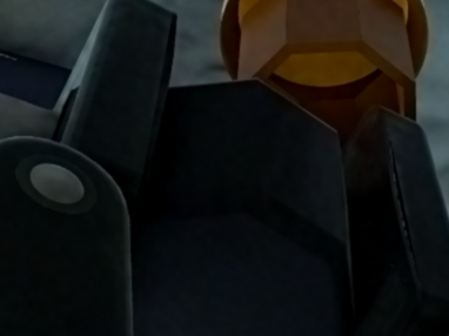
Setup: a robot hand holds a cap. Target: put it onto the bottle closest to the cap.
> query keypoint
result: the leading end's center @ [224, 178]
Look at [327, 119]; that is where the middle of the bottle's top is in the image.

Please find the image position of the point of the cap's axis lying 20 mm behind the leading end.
[214, 305]

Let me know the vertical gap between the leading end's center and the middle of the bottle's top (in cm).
1.22 cm

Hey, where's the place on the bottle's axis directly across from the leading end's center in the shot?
[330, 181]

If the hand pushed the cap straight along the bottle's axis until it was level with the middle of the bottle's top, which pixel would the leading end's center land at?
[230, 115]

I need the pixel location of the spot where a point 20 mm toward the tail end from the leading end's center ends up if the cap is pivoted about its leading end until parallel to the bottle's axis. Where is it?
[213, 307]
